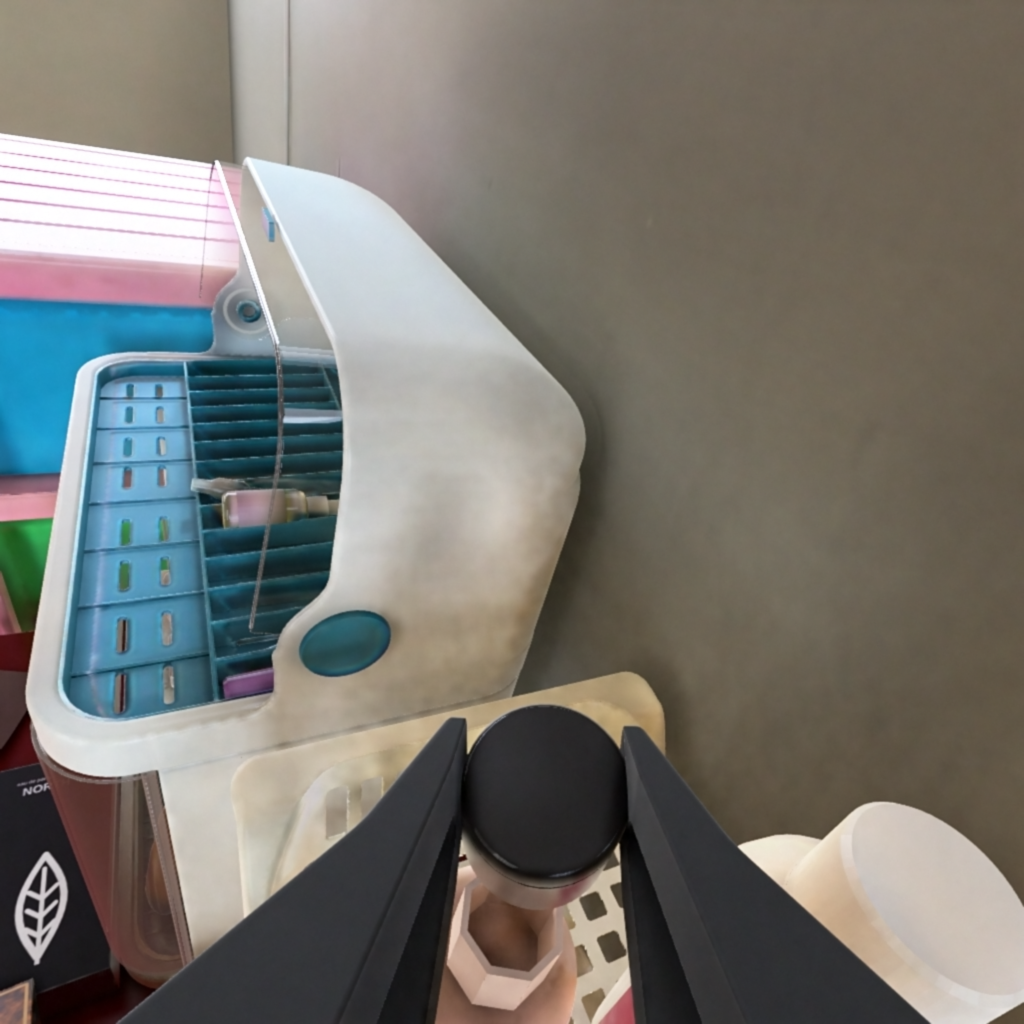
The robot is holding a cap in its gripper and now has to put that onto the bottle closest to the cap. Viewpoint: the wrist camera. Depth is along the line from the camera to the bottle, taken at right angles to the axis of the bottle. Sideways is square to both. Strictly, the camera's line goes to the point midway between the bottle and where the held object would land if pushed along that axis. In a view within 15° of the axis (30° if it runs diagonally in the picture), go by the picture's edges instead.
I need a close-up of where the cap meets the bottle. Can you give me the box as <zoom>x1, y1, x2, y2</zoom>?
<zoom>350, 680, 680, 1010</zoom>
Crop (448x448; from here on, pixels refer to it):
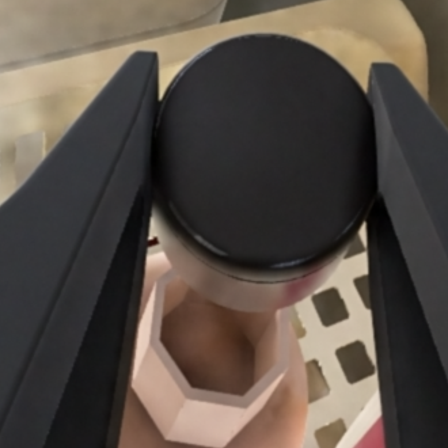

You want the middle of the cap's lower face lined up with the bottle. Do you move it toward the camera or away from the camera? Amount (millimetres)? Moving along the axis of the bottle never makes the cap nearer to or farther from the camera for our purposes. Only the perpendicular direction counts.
Toward, 2.5 mm

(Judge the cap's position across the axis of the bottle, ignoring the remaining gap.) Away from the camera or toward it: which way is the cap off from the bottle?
away

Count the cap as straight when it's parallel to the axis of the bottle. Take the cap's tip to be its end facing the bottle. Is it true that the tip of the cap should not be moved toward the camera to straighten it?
No

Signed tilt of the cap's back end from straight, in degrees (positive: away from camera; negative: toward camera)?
-16.7°

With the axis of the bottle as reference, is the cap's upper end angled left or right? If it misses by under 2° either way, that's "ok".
Left

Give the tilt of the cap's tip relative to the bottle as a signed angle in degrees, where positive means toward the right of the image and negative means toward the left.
+5.3°

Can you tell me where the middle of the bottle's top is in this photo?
(221, 322)

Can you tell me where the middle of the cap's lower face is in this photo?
(253, 193)

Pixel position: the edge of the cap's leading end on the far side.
(295, 101)

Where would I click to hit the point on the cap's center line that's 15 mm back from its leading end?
(256, 154)

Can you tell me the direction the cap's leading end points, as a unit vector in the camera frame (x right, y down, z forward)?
[0.01, 0.66, 0.75]

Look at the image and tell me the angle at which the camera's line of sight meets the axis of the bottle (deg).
24.6°

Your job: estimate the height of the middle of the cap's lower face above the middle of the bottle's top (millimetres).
28.7 mm

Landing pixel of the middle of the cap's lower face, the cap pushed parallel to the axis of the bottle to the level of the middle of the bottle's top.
(208, 292)
